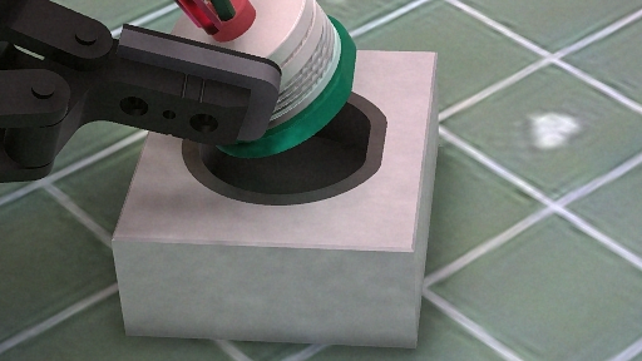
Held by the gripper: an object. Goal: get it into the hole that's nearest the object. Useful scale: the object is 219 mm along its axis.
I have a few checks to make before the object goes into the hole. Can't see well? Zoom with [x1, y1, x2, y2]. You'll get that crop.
[120, 0, 430, 310]
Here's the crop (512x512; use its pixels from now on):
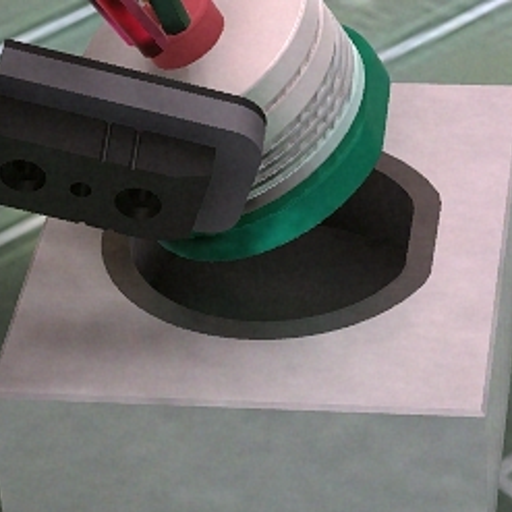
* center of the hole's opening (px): (275, 232)
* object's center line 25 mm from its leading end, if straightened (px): (260, 9)
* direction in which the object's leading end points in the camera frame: [0.46, 0.62, 0.64]
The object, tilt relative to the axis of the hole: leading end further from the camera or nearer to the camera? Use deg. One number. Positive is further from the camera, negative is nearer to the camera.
+7
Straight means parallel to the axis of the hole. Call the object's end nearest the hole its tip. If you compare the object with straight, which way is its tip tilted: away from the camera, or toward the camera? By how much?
Away from the camera, 7 degrees
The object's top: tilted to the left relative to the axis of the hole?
yes
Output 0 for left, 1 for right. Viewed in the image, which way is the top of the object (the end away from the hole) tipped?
0
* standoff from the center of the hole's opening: 9 mm
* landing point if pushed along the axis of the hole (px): (274, 202)
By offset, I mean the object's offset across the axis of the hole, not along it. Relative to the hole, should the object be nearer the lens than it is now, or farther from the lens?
Nearer
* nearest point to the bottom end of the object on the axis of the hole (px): (271, 183)
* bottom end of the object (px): (271, 154)
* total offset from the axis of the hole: 8 mm
